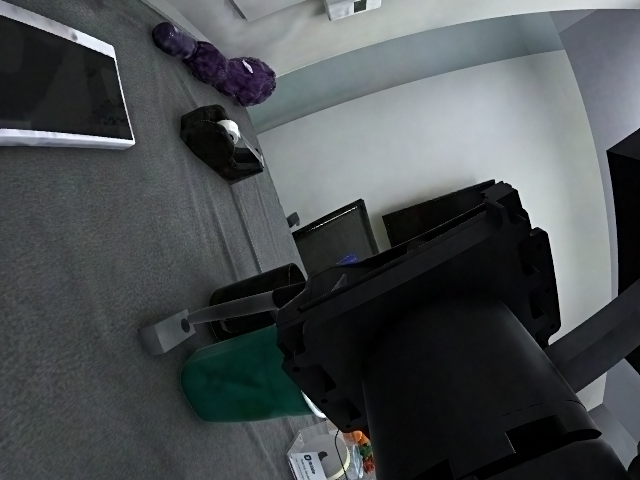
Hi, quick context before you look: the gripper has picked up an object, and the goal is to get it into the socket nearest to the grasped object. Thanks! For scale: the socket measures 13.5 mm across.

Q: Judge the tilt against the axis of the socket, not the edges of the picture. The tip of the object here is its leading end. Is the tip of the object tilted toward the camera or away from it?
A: away

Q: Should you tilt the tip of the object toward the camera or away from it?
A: toward

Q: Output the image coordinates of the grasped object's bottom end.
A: (190, 319)

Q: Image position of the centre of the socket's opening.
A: (185, 325)

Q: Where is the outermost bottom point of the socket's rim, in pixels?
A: (187, 332)

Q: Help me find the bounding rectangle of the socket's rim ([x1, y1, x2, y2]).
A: [180, 318, 189, 332]

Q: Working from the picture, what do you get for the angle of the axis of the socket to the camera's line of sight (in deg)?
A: 54

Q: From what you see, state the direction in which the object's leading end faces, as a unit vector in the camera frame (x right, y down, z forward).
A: [-0.81, 0.31, 0.50]

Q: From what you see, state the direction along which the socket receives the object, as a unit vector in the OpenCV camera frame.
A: [-0.94, 0.31, 0.16]

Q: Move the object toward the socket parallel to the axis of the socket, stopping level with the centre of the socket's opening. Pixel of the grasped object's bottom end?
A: (181, 321)
